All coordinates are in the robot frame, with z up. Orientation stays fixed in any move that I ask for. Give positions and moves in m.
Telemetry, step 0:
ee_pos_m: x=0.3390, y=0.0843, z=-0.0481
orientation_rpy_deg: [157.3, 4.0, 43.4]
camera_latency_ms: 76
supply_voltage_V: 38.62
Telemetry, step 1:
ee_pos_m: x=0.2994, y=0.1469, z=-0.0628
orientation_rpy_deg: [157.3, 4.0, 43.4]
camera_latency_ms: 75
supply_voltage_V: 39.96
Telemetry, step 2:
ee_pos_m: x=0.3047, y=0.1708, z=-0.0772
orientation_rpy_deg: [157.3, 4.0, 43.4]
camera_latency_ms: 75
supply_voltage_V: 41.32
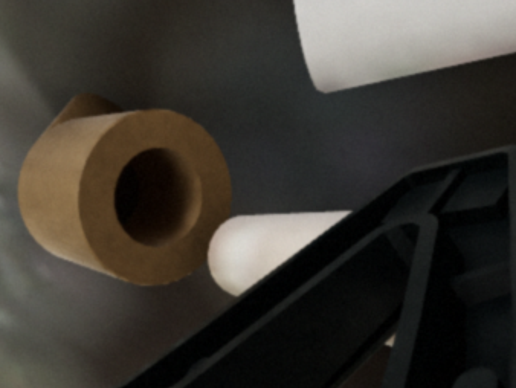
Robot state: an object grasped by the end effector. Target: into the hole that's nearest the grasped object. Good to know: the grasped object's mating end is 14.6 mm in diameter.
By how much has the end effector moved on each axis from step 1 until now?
x=0.0053, y=0.0239, z=-0.0144
